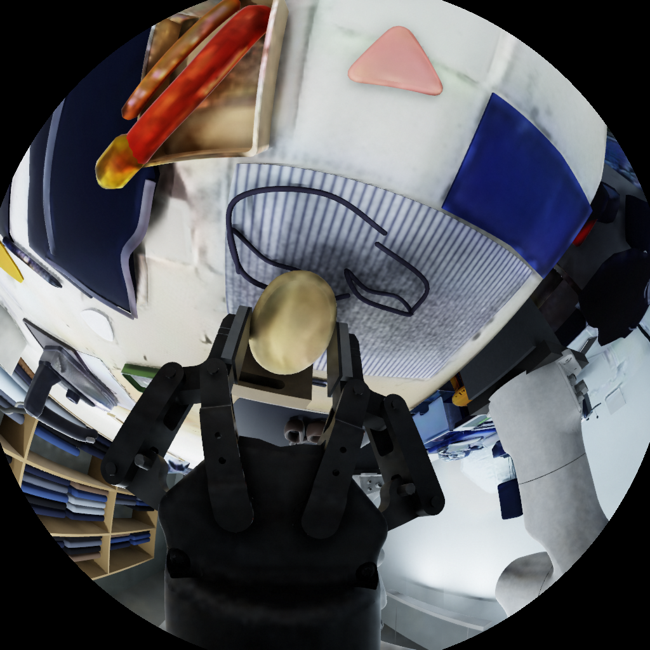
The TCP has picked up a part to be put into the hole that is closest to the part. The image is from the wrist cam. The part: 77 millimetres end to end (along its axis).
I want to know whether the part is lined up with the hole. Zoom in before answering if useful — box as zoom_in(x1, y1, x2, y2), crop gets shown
zoom_in(200, 260, 380, 440)
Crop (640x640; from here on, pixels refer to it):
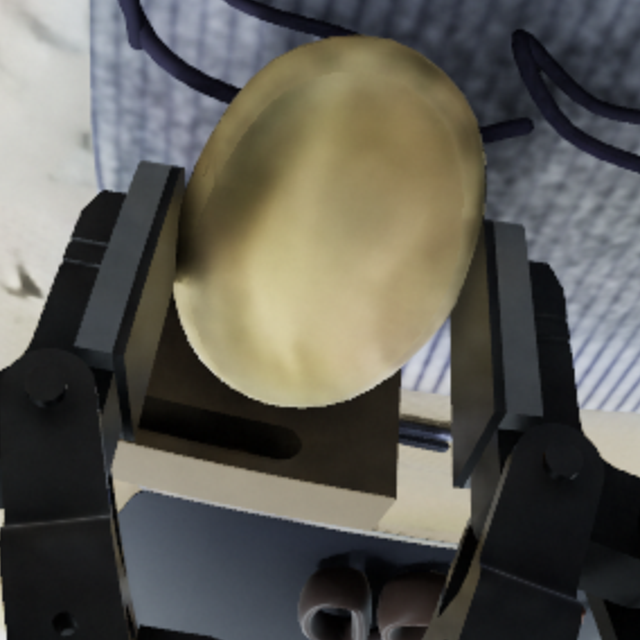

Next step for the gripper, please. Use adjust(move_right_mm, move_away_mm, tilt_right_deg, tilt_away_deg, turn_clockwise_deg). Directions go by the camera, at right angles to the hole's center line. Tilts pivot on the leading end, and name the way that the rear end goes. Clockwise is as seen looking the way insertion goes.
adjust(-10.3, -4.8, 2, -8, 0)

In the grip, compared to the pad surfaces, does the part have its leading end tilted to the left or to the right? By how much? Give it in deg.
6 deg left

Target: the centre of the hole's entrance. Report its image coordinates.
[206, 426]

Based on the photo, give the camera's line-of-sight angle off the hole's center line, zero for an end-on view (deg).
28

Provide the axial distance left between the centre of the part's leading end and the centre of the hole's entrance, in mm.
10.2

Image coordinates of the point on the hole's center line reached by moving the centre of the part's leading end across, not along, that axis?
[213, 401]

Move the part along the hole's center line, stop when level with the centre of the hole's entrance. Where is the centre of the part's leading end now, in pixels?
[262, 424]

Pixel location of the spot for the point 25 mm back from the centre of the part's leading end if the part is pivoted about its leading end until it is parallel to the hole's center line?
[300, 327]
